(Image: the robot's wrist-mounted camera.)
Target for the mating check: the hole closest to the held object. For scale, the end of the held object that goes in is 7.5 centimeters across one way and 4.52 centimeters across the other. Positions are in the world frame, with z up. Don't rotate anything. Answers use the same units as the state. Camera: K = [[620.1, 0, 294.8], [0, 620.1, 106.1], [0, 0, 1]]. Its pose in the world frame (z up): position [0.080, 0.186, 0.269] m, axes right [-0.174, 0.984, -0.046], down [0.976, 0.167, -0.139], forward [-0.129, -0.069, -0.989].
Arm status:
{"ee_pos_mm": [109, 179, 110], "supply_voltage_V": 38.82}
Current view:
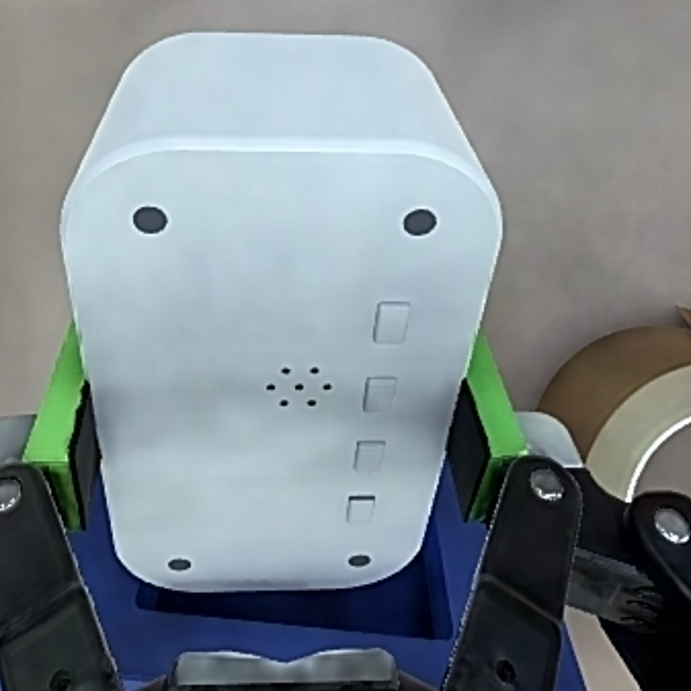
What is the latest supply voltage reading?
38.82 V

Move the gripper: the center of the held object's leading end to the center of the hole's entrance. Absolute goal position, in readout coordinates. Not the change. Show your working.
Now at [109, 179, 110]
Move by [6, 10, -2]
x: 109 + 6 = 115
y: 179 + 10 = 189
z: 110 - 2 = 108
=> [115, 189, 108]
